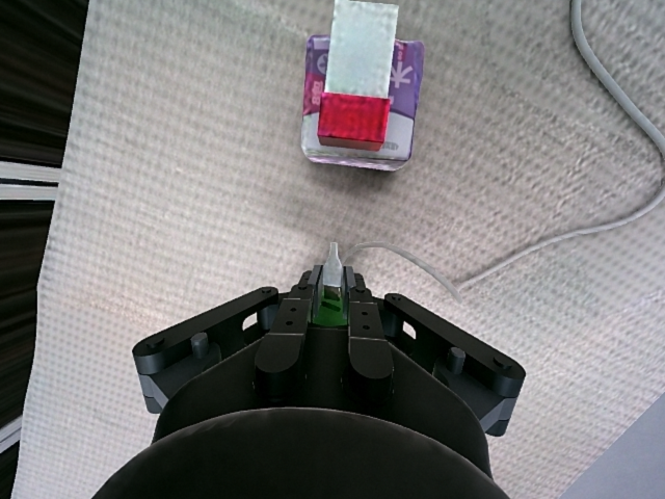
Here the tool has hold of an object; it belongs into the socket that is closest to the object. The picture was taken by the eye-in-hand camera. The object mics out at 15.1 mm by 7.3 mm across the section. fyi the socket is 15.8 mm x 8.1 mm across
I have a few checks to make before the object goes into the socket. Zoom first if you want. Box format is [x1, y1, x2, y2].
[270, 230, 390, 350]
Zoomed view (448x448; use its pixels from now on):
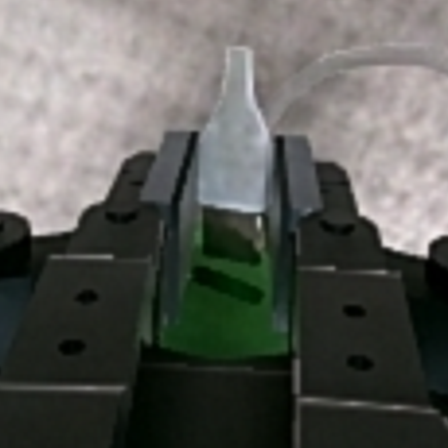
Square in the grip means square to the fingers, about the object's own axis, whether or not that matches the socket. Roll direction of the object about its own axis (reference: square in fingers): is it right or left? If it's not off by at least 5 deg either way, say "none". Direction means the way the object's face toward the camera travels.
Left
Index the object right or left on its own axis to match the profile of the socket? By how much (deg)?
Right, 5 deg
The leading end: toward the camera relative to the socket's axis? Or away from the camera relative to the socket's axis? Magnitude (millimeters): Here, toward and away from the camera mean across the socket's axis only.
Away, 2 mm
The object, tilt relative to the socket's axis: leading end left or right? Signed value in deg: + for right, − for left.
14
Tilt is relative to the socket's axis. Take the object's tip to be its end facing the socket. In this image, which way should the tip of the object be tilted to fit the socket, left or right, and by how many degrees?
Left, 14 degrees
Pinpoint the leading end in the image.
(232, 258)
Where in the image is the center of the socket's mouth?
(226, 284)
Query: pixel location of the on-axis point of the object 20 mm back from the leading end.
(235, 166)
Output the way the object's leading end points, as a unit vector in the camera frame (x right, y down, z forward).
[-0.03, 0.98, 0.20]
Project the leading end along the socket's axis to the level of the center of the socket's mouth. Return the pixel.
(226, 279)
